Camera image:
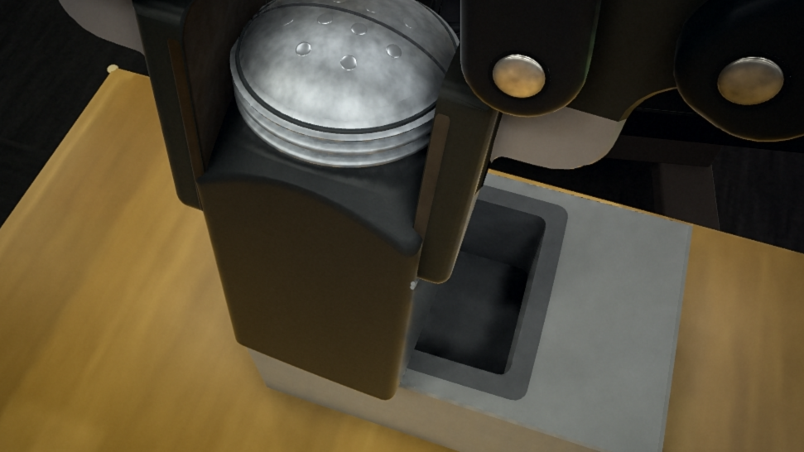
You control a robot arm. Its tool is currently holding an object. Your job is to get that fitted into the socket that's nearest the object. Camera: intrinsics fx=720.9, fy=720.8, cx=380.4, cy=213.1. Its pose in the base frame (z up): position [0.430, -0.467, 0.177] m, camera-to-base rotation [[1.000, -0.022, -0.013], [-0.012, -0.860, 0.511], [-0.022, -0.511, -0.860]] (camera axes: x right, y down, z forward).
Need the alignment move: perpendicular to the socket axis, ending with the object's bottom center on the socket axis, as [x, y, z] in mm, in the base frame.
[20.7, 10.6, 0.0]
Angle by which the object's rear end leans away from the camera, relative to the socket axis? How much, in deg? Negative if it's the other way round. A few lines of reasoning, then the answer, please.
Bottom at (343, 304)
50 mm back along its center line: (347, 132)
If it were straight, that would be at (320, 163)
The difference has a component of 31.9 px away from the camera
At about 5.6 px/mm, that's 31.9 / 5.6 = 5.7 mm
Its rear end leans asin(5.7 / 50) = 7° that way, so its bottom points toward the camera
Answer: 7
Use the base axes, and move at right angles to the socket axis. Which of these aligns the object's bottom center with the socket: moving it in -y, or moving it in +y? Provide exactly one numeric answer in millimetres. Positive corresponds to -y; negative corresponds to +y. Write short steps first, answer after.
Move right ≈ 20.6 mm, along [1.00, -0.01, 0.00]
Move away from the camera ≈ 10.8 mm, along [0.01, 1.00, 0.00]
y: 20.6 × -0.01 + 10.8 × 1.0 = 10.6 mm
Answer: -10.6
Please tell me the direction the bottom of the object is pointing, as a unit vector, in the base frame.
[-0.07, -0.11, -0.99]
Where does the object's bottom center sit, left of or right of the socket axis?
Left
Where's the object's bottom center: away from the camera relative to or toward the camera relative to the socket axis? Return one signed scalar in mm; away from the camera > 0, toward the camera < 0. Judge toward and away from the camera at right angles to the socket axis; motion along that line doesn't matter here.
-10.8
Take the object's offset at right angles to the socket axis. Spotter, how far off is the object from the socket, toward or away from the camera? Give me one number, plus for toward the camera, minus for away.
+10.8 mm
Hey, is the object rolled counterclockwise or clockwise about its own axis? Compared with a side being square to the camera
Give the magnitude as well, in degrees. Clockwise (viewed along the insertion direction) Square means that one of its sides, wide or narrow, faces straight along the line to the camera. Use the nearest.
Clockwise, 22°
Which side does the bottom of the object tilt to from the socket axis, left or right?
Left
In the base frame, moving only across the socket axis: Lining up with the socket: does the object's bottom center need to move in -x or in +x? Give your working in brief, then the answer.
Move right ≈ 20.6 mm, along [1.00, -0.01, 0.00]
Move away from the camera ≈ 10.8 mm, along [0.01, 1.00, 0.00]
x: 20.6 × 1.0 + 10.8 × 0.01 = 20.7 mm
Answer: +x
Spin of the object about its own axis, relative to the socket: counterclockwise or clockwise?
Clockwise
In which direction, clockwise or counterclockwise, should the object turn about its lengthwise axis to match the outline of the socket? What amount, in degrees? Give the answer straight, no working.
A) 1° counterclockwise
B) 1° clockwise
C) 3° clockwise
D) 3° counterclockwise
D
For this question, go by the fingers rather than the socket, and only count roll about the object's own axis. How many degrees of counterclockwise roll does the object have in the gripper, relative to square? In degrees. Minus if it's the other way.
-2
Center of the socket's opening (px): (441, 268)
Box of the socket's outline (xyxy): [326, 174, 549, 378]
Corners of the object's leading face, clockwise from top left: (304, 217), (447, 267), (391, 406), (230, 343)
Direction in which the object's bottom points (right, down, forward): [-0.05, 0.60, 0.79]
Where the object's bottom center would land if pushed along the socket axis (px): (345, 315)
